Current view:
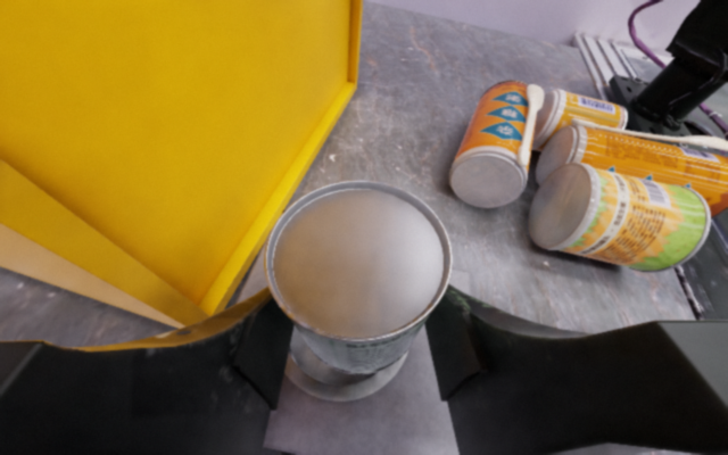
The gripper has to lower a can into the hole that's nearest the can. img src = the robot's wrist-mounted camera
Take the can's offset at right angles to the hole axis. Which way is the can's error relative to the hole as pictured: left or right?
Right
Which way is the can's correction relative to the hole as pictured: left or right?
Left
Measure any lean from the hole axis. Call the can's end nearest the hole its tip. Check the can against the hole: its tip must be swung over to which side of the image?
Left
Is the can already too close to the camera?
No
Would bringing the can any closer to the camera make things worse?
No
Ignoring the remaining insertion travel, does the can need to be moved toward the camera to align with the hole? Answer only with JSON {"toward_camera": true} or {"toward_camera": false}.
{"toward_camera": true}
